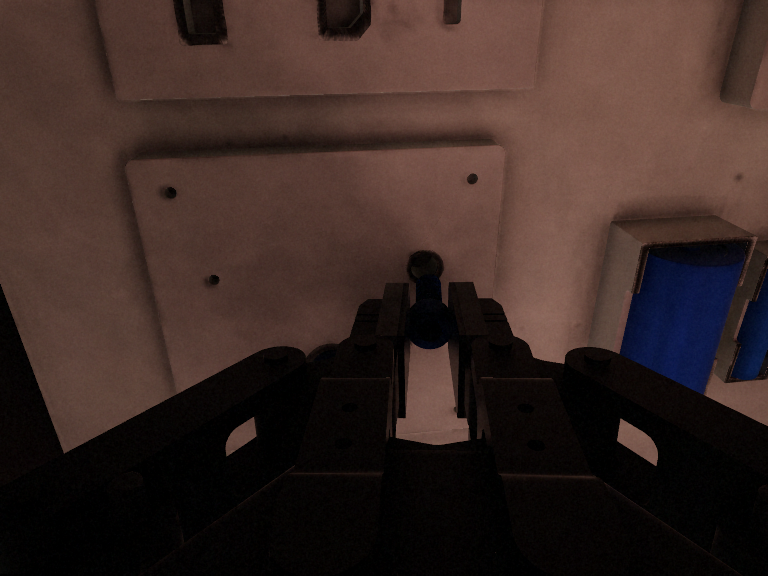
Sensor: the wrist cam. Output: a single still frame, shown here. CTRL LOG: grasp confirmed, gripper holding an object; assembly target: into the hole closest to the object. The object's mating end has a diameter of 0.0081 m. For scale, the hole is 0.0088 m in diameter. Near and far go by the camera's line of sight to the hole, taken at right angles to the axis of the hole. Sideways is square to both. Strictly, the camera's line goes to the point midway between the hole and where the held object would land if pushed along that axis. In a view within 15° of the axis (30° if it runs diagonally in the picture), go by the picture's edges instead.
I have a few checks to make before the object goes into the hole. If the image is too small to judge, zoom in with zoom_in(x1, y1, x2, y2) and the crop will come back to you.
zoom_in(390, 220, 490, 320)
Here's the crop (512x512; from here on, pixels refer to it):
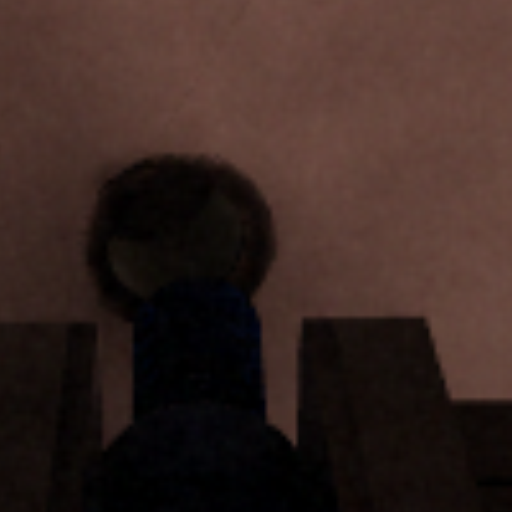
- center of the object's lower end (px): x=196, y=329
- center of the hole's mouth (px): x=177, y=244
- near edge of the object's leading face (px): x=173, y=276
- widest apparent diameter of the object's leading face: 128 px
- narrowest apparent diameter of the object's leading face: 112 px
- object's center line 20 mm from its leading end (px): x=200, y=494
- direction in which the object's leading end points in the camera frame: [0.06, -0.48, 0.88]
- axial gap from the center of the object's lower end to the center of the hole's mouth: 4.2 mm
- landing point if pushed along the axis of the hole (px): x=183, y=301
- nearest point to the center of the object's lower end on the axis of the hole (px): x=189, y=271

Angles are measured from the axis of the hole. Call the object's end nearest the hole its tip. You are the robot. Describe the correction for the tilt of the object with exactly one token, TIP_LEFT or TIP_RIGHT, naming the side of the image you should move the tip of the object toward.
TIP_LEFT

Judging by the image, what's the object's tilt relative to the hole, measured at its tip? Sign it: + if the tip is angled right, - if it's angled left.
10°

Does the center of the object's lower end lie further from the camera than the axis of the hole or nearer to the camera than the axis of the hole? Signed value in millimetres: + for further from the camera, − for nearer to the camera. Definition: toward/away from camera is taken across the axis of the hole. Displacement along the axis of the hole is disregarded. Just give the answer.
4.0
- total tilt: 11 degrees
